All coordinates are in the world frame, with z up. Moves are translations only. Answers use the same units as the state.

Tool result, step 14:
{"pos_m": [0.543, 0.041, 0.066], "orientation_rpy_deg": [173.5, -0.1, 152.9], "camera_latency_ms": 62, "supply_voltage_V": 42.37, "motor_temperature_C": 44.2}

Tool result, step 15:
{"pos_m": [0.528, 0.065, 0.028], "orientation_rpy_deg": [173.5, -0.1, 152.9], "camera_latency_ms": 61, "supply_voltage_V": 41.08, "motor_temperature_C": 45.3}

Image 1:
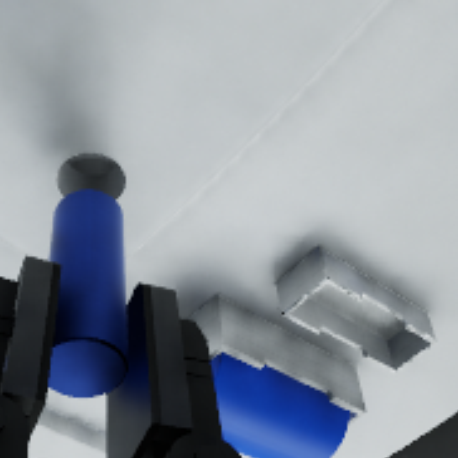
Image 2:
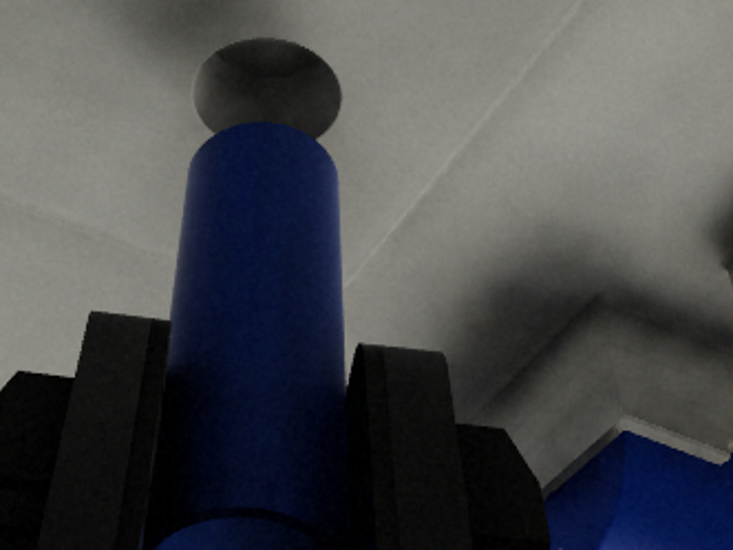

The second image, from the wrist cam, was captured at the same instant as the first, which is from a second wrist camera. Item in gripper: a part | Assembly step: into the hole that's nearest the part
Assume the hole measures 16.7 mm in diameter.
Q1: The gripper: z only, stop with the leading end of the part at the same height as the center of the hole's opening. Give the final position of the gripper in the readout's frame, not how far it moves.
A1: [0.528, 0.065, 0.015]
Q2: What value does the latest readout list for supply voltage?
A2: 41.08 V
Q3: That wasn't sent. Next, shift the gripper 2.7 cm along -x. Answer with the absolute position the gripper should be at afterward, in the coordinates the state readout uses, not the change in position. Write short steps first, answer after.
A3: Now at [0.528, 0.065, 0.028]
Move by [-0.027, 0.000, 0.000]
x: 0.528 - 0.027 = 0.501
y: 0.065 + 0.000 = 0.065
z: 0.028 + 0.000 = 0.028
So: [0.501, 0.065, 0.028]
